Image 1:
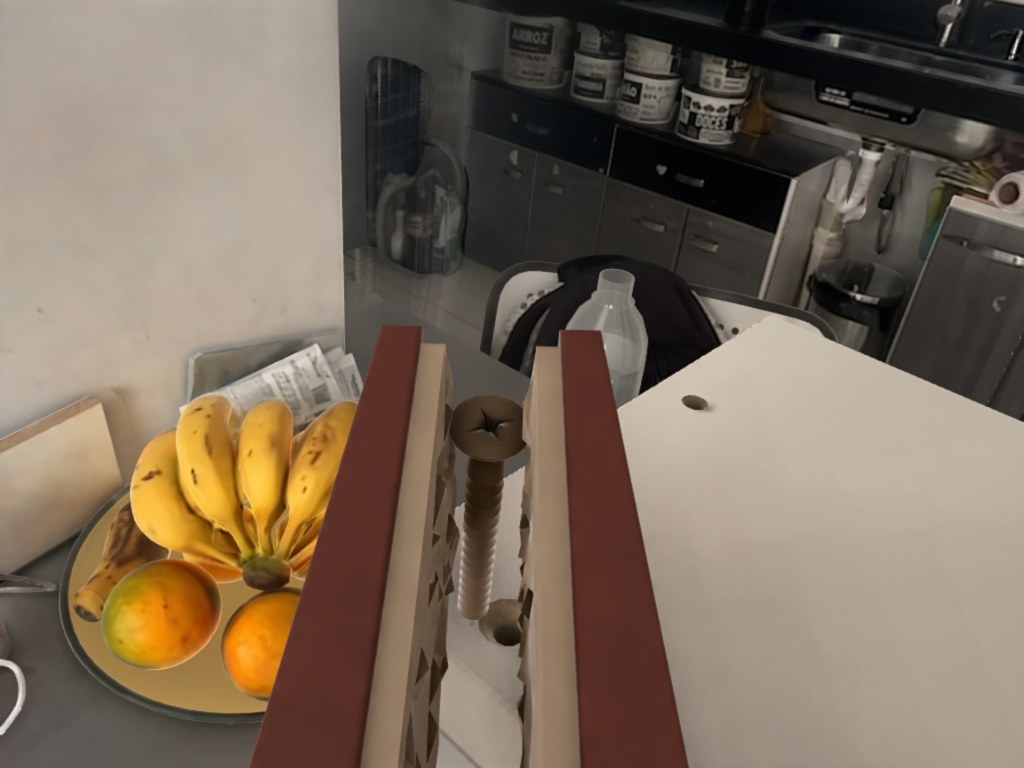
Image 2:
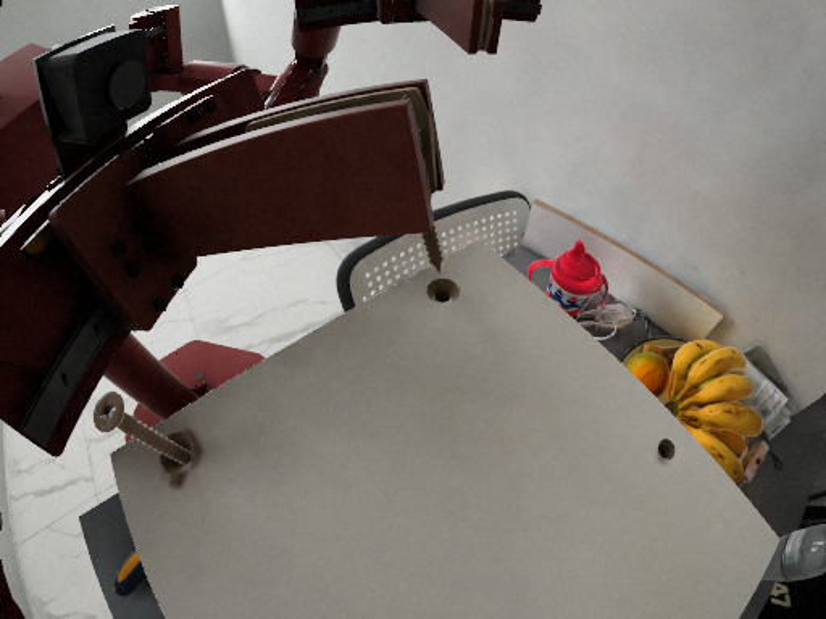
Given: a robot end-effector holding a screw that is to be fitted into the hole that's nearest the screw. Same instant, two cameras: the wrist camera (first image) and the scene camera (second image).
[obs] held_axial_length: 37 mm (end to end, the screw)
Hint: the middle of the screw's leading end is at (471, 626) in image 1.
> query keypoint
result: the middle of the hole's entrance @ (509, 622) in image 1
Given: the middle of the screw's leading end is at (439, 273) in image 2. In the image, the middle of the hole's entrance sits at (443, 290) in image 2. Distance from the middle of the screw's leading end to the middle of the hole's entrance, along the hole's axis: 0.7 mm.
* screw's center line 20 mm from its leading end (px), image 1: (480, 532)
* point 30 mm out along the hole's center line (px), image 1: (536, 422)
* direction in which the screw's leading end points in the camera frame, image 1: [-0.08, 0.69, 0.72]
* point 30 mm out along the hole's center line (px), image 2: (450, 179)
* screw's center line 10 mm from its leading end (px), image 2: (431, 241)
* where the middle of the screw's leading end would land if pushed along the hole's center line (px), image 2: (439, 275)
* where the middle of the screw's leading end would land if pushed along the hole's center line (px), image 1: (470, 630)
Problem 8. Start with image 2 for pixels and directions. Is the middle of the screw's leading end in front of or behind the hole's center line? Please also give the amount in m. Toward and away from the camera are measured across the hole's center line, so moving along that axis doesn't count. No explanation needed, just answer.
0.0048 m behind
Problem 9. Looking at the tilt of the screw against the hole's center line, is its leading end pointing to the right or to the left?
right
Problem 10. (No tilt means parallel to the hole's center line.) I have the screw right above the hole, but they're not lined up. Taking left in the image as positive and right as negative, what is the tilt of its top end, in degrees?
13°
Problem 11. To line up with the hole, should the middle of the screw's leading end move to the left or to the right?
right
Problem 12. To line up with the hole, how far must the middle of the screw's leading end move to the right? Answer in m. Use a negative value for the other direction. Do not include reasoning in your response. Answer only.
0.0011
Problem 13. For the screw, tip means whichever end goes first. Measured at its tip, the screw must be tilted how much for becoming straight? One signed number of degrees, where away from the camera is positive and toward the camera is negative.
+2°
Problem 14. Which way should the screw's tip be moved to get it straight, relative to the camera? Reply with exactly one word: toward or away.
away
